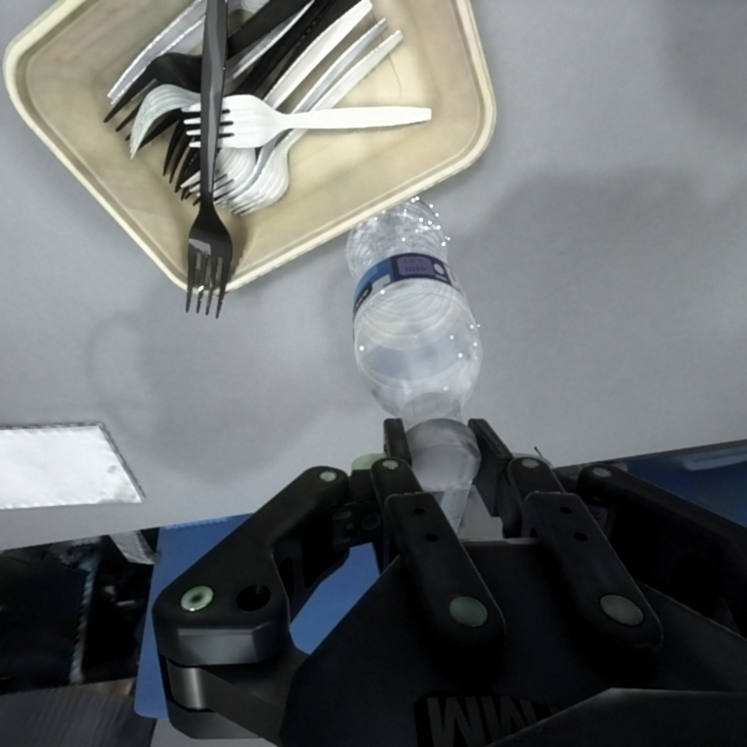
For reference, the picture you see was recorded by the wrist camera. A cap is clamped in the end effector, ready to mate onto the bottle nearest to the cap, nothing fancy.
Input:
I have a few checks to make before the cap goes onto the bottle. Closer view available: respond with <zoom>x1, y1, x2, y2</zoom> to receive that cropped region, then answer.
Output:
<zoom>380, 380, 490, 490</zoom>
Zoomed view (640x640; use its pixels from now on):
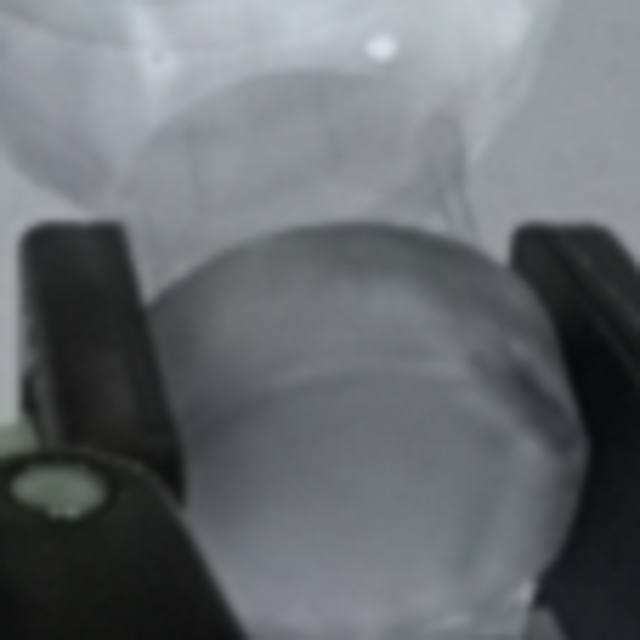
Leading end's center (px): [329, 369]
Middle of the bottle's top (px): [314, 292]
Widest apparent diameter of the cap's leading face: 448 px
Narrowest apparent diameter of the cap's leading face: 291 px
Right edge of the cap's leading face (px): [552, 330]
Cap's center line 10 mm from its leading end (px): [352, 490]
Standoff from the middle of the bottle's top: 5.1 mm
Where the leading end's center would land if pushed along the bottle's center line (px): [316, 312]
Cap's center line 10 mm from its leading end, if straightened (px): [354, 491]
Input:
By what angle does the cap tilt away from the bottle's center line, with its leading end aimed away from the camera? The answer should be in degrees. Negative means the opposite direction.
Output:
1
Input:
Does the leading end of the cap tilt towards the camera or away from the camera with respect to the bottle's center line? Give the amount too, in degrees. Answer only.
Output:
Away, 1°
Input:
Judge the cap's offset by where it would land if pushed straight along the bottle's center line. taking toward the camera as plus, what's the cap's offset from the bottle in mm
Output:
-2.0 mm
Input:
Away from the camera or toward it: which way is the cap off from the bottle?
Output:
away
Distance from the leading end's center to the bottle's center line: 2.0 mm
